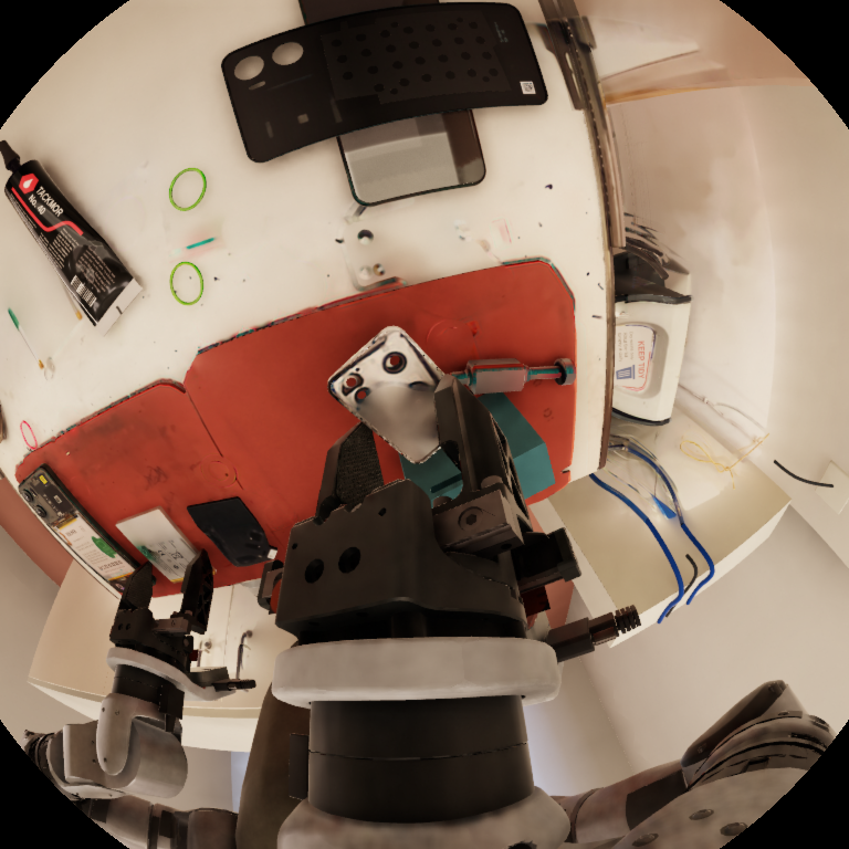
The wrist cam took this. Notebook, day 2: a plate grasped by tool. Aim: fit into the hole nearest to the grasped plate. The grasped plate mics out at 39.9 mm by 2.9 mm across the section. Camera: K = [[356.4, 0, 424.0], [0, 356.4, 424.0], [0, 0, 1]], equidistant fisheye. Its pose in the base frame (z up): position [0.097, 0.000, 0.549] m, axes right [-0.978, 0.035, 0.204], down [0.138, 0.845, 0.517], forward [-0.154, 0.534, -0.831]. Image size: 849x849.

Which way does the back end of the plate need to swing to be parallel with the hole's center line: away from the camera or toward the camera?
away

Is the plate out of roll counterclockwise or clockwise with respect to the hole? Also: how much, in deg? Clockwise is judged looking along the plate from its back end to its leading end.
counterclockwise, 4 degrees

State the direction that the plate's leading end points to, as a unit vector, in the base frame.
[-0.59, 0.80, -0.06]

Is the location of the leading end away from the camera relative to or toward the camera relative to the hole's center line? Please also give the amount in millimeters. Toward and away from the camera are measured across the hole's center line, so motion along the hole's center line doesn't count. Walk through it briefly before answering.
Leading end at (448, 440), hole at (466, 473)
Gap along the axis ≈ 24.9 mm
Pushed straight in, it lands at (465, 473)
Its miss has a component of 0.3 px away from the camera
Scale that way ≈ 1.31 px/mm
Offset = 0.3 / 1.31 = 0.2 mm
So: away, 0.2 mm

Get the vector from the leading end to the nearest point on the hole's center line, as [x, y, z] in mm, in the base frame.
[-0.5, -0.2, 0.2]

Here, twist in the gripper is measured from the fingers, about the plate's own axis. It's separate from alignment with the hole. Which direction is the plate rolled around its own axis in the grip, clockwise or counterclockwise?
counterclockwise

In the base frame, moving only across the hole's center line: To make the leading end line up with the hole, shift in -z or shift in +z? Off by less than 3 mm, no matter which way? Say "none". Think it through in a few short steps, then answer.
Move right ≈ 0.5 mm, along [-0.92, -0.38, -0.03]
Move away from the camera ≈ -0.2 mm, along [0.02, 0.01, -1.00]
z: 0.5 × -0.03 + -0.2 × -1.0 = 0.2 mm
So: none

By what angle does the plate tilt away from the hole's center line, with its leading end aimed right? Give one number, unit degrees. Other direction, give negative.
14

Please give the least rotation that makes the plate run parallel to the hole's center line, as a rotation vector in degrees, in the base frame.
[3, 1, -14]
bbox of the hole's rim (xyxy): [429, 452, 503, 494]
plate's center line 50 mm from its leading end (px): (378, 373)
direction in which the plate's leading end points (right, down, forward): [0.60, 0.57, 0.57]
